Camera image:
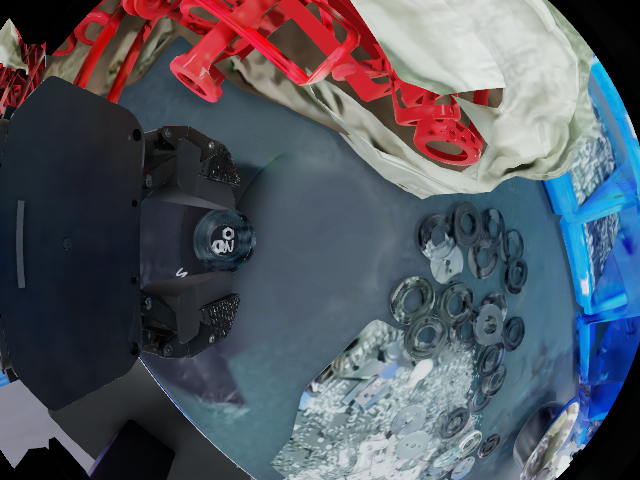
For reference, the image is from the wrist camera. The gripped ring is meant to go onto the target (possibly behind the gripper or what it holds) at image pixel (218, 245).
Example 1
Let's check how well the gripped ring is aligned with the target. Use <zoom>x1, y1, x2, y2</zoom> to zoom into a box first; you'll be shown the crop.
<zoom>190, 180, 290, 280</zoom>
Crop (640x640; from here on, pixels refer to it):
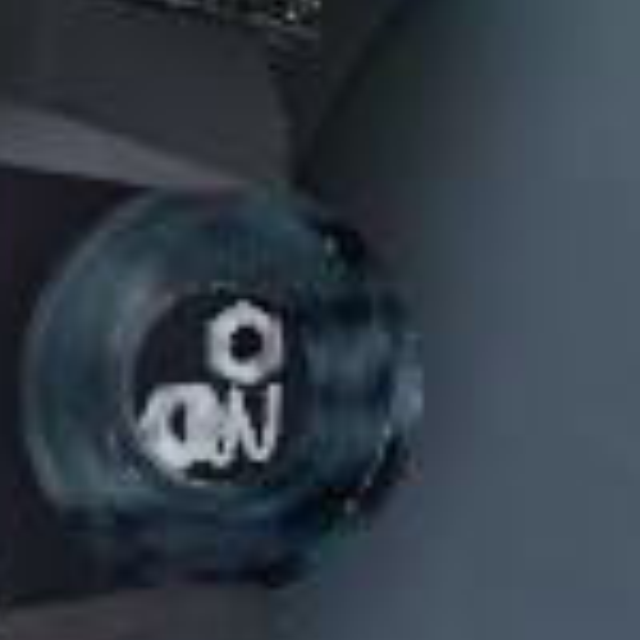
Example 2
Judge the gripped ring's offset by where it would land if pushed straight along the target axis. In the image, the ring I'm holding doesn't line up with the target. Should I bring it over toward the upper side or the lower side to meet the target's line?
lower
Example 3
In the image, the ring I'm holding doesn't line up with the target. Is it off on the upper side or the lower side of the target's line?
upper
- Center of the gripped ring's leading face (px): x=224, y=386
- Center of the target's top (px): x=181, y=420
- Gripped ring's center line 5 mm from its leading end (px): x=214, y=385
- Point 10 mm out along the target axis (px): x=165, y=420
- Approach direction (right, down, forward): [-0.21, 0.02, 0.98]
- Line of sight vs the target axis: 10 degrees
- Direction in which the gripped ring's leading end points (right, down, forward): [-0.13, 0.02, 0.99]
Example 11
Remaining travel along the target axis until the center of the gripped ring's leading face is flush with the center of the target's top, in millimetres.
Can't tell exactly from nearly end-on: about 0 to 19 mm. A look from the side would settle it.
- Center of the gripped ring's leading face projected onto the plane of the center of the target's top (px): x=228, y=387
